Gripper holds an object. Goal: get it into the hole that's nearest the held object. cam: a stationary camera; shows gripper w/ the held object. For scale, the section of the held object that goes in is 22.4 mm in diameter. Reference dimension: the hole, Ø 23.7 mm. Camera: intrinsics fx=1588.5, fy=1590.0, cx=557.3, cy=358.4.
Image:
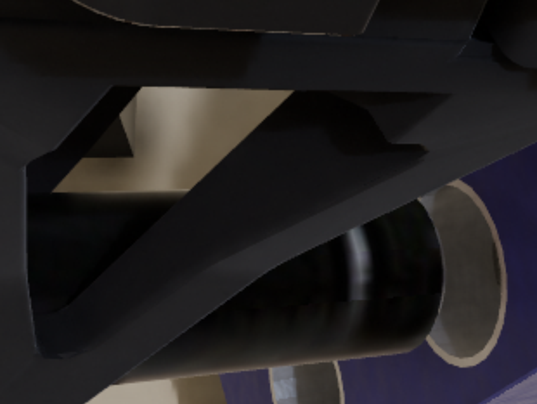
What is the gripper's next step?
Swing the object's back end 3 deg toward the bottom of the picture and 5 deg to the far side, pivoting on its leading end. Shift the object 1.4 mm toward the bottom of the picture and 0.9 mm to the far side. Then guide it straight in.
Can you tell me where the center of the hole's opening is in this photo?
[452, 272]
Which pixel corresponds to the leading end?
[403, 269]
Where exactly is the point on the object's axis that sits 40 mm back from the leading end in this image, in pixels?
[121, 288]
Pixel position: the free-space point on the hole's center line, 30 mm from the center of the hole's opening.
[250, 300]
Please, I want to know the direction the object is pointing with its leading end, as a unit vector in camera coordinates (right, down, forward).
[0.76, -0.09, 0.64]
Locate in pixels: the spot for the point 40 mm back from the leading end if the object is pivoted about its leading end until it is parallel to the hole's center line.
[112, 309]
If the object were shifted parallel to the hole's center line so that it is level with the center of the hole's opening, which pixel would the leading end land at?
[454, 262]
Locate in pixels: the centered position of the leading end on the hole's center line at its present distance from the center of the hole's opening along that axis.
[401, 279]
